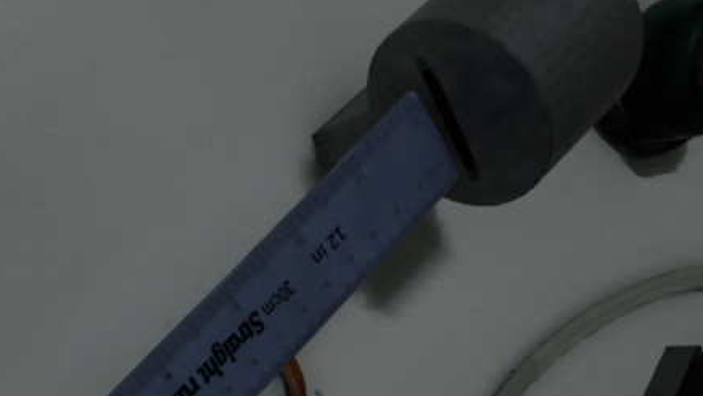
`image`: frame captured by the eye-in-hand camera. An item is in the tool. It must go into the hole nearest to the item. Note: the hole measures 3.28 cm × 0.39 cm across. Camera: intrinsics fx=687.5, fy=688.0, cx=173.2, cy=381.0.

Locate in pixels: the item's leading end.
(437, 133)
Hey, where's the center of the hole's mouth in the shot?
(450, 121)
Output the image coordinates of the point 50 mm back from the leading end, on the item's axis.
(326, 250)
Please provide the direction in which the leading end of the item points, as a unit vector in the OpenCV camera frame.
[0.68, -0.71, 0.19]
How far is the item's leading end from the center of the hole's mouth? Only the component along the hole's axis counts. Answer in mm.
4 mm
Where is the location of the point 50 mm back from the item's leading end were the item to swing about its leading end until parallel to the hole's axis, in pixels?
(323, 243)
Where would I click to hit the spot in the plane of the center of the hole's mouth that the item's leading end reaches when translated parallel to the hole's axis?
(447, 124)
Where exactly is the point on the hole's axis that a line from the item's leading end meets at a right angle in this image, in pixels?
(440, 130)
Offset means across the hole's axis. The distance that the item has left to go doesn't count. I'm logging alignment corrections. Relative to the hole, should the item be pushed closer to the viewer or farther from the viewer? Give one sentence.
It should be pushed closer to the viewer.
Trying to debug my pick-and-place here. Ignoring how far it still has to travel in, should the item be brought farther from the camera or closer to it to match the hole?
Closer
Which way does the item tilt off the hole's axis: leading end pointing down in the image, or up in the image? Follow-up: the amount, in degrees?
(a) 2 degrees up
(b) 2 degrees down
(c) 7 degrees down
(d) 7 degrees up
a
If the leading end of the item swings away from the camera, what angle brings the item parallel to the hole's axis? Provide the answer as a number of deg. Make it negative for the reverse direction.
2
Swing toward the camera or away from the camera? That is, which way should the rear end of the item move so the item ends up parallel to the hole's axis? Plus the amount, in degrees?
toward, 2 degrees
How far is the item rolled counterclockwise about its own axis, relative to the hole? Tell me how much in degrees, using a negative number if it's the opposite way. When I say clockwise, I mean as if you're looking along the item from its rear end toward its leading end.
1
